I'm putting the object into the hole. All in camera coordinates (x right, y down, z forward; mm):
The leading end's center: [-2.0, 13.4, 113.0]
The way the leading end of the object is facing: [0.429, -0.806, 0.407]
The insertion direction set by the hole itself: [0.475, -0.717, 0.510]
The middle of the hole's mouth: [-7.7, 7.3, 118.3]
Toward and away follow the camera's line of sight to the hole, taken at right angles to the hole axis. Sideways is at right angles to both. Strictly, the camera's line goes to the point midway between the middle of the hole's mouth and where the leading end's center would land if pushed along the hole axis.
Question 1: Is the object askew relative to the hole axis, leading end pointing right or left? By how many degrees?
5 deg left

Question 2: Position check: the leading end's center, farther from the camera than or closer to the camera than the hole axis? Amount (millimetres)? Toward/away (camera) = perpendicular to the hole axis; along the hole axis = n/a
3.5 mm closer

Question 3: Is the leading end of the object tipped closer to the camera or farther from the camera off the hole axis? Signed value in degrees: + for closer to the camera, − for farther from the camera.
7

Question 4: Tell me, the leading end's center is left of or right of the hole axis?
right
